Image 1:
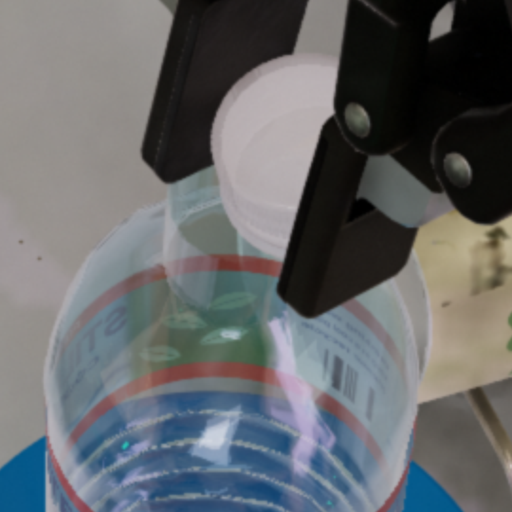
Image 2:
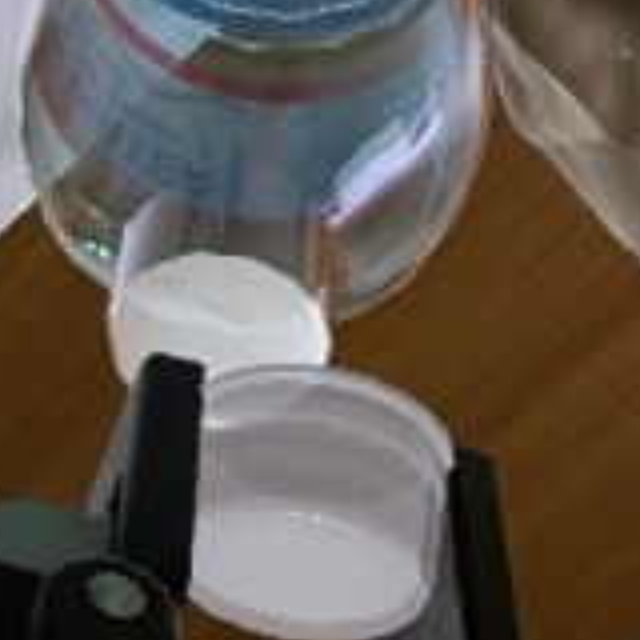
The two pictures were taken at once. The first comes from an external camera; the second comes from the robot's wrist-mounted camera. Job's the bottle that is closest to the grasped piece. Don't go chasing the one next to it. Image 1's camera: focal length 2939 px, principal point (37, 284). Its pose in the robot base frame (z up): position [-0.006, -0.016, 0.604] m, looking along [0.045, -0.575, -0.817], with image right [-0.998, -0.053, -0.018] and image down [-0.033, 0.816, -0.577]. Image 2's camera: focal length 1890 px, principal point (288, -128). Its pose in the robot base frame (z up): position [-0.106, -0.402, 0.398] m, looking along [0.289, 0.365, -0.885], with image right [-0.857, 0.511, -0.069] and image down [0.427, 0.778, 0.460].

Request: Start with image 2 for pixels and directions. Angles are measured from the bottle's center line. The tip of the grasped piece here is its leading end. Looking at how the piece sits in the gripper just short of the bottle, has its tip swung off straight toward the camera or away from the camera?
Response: Its tip has swung 15° toward the camera.
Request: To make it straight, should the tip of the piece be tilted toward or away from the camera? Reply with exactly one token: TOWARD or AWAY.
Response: AWAY
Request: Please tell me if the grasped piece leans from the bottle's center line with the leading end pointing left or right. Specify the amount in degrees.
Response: right, 3 degrees
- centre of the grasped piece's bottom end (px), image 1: (314, 176)
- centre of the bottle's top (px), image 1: (245, 199)
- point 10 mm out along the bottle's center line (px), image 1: (248, 159)
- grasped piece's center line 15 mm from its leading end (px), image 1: (300, 129)
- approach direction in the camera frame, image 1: [0.02, 0.58, 0.82]
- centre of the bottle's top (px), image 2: (218, 343)
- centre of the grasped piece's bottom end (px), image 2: (315, 443)
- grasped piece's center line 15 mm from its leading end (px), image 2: (294, 580)
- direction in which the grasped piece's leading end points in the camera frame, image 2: [0.14, -0.66, 0.74]
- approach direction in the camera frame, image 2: [0.07, -0.46, 0.89]
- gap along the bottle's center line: 14.1 mm
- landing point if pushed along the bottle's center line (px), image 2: (322, 349)
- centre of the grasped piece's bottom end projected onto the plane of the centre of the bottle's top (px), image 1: (308, 232)
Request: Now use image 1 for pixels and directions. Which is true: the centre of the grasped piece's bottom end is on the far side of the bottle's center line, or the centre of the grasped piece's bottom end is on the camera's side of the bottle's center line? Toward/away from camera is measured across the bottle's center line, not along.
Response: camera's side
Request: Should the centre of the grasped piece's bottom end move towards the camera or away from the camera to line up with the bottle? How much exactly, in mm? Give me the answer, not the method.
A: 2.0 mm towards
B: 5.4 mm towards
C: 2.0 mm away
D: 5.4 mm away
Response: D
